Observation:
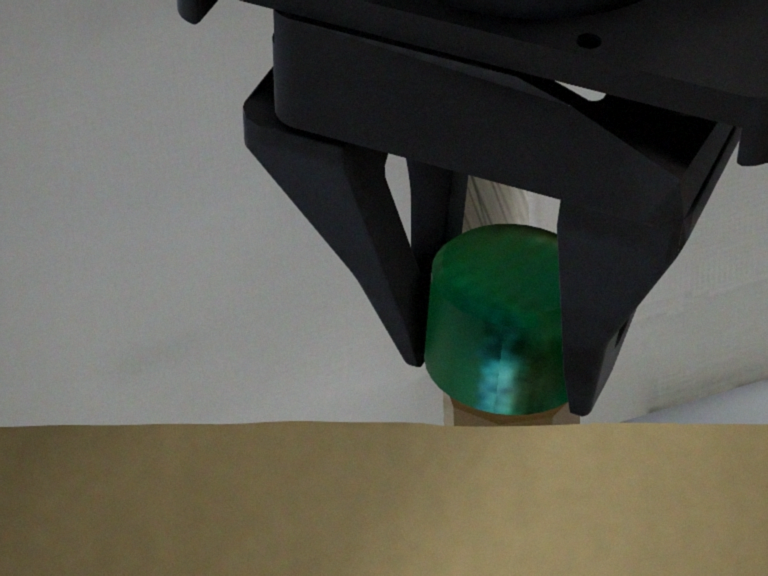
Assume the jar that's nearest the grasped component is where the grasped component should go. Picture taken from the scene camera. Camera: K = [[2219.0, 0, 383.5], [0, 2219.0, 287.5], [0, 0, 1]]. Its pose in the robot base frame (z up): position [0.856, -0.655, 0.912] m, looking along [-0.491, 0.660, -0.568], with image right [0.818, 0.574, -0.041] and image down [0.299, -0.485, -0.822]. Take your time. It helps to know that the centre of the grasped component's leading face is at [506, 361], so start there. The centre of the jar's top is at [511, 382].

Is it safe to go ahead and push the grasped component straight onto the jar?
No. Swing the grasped component's upper end 4.7° left and 2.4° away from the camera, pivoting on its leading end. Then push it straight on.
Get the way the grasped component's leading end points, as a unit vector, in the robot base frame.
[-0.09, -0.01, -1.00]
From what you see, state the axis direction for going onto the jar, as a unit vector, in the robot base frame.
[0.00, 0.00, -1.00]
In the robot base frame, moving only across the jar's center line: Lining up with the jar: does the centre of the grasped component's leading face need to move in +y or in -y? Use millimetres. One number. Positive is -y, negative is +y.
-0.5
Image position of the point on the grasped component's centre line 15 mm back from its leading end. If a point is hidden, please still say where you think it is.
[511, 299]
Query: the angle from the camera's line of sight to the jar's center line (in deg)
52.8°
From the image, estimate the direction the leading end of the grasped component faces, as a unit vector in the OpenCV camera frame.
[-0.04, 0.80, 0.60]
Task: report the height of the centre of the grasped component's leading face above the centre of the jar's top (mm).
5.1 mm
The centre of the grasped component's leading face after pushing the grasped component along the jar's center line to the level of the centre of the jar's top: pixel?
[506, 382]
